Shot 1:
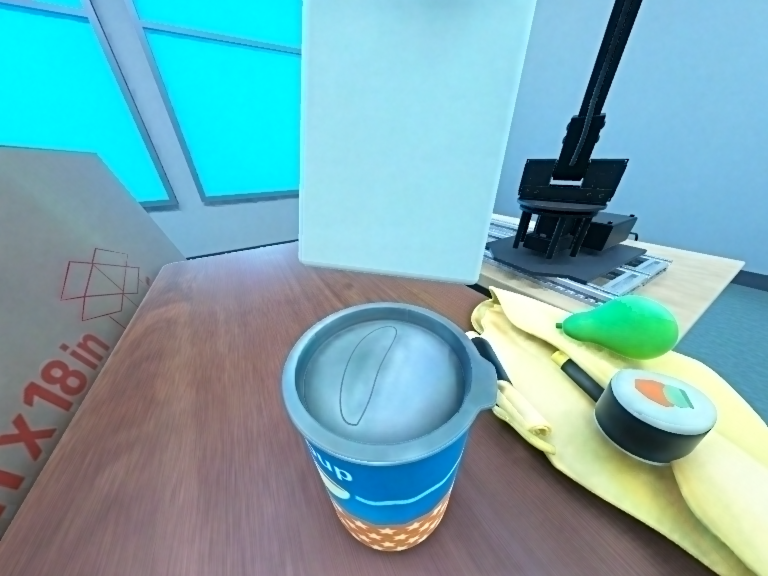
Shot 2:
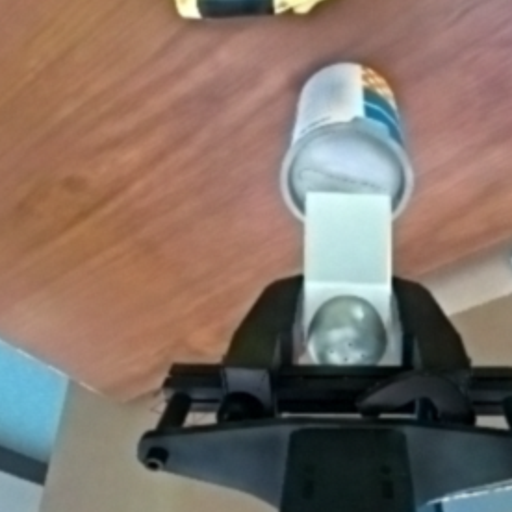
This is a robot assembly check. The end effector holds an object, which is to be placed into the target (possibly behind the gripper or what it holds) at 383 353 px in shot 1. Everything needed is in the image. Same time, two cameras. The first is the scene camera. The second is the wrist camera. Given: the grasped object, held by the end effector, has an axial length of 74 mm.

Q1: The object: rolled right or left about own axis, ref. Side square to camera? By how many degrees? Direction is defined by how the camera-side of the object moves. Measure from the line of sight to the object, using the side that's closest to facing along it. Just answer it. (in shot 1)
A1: 1° left
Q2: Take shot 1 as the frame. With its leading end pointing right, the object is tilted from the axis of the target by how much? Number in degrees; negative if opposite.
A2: -7
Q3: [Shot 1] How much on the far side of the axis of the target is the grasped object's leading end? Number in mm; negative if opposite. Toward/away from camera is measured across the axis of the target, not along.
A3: -0.5
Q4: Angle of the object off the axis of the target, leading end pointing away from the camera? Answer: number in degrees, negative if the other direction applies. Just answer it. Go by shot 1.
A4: 1
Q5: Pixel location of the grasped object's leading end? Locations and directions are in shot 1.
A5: [390, 248]
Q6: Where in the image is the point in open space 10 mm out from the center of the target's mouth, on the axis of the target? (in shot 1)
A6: [382, 330]
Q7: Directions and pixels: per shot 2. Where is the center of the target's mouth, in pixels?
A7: [346, 186]
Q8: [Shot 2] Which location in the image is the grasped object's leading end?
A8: [346, 229]
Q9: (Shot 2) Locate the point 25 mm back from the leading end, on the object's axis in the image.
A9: [346, 264]
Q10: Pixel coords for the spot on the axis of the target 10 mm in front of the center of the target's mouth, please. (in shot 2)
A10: [346, 197]
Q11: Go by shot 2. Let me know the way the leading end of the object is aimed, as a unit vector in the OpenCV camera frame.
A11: [0.00, -0.61, 0.79]
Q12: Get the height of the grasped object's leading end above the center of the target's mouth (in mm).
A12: 38.3
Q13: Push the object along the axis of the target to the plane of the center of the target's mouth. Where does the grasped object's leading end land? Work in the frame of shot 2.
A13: [347, 181]
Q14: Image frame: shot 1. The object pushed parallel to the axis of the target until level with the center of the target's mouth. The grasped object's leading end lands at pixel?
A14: [391, 354]
